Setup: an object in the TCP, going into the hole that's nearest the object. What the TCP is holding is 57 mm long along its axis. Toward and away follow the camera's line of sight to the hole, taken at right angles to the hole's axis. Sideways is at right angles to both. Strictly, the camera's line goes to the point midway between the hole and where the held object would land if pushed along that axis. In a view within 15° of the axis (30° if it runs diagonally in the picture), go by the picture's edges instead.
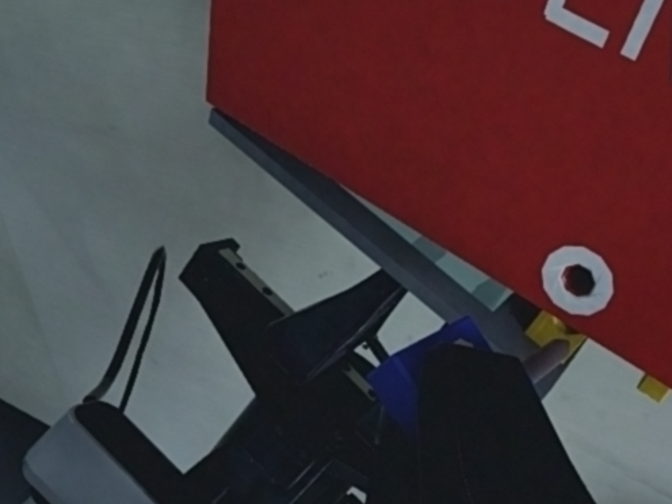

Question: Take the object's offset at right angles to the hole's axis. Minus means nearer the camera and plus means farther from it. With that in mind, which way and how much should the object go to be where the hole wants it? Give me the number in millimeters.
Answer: -8.6 mm
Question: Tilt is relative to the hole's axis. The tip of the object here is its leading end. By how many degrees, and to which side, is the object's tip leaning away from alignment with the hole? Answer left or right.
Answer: 9 degrees, right
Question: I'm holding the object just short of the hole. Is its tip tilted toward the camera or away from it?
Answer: Away from the camera.
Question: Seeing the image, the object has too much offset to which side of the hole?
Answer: The right
